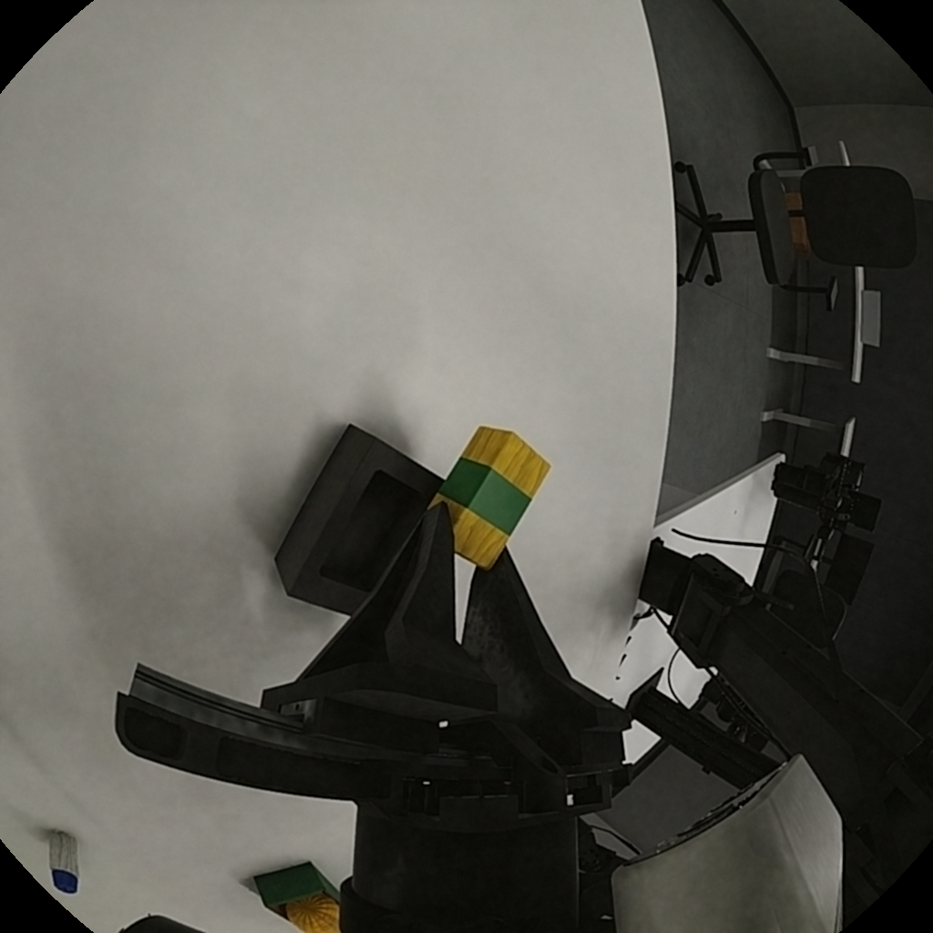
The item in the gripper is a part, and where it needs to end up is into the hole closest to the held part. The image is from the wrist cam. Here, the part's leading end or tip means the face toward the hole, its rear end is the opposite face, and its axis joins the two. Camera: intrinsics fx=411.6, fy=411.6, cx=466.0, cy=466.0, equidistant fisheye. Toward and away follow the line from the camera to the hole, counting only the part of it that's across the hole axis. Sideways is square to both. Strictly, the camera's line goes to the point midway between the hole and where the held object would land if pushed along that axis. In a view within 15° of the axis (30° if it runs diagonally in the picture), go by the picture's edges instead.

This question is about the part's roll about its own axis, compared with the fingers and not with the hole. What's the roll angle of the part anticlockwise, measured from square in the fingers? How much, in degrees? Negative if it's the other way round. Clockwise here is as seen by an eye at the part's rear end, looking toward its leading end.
0
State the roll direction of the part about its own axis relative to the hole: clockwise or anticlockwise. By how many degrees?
Clockwise, 3°
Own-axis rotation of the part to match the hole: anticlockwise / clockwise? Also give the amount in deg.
Anticlockwise, 3°
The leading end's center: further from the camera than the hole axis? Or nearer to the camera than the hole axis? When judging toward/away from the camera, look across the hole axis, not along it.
Further
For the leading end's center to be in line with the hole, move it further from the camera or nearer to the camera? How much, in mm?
Nearer, 16.4 mm
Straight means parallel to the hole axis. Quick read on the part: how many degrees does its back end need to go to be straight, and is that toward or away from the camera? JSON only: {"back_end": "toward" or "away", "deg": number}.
{"back_end": "away", "deg": 6}
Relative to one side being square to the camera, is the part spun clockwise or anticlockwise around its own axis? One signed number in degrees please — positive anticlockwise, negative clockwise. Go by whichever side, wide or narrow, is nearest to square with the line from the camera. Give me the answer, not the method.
-9
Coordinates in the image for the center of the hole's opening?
(373, 534)
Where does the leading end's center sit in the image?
(469, 489)
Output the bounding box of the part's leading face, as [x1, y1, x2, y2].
[414, 423, 519, 552]
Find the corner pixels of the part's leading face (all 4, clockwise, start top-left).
(478, 423), (519, 457), (460, 552), (414, 525)
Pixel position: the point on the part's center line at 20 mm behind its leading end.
(498, 502)
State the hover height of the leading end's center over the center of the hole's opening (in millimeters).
11.1 mm
